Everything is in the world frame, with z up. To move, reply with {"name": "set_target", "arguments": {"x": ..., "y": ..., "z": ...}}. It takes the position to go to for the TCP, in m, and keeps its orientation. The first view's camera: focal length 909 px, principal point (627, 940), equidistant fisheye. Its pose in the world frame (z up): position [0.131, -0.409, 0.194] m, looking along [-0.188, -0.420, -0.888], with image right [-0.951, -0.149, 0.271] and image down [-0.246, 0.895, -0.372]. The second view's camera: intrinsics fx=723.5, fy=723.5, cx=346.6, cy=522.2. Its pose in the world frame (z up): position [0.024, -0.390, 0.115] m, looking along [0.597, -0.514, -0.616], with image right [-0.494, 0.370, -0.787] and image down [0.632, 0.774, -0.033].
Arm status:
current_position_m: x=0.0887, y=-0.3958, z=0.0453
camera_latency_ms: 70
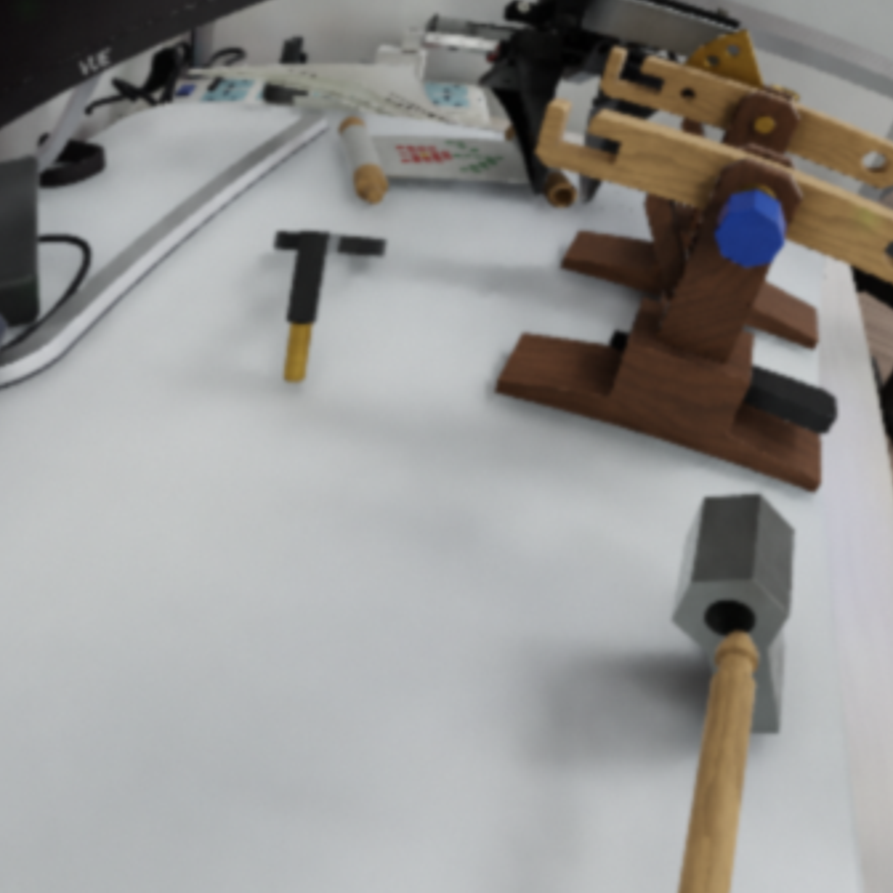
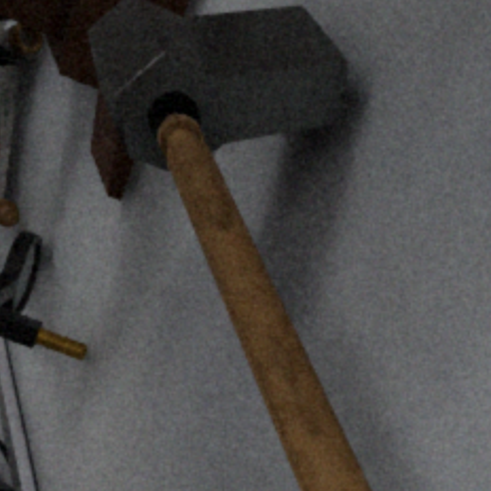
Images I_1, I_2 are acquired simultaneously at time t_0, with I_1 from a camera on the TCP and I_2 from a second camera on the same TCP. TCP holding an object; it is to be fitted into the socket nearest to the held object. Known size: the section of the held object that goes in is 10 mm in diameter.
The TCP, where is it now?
x=0.0887, y=-0.3958, z=0.0453
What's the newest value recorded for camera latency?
70 ms
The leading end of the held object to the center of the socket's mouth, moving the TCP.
{"name": "set_target", "arguments": {"x": 0.0906, "y": -0.4051, "z": 0.0422}}
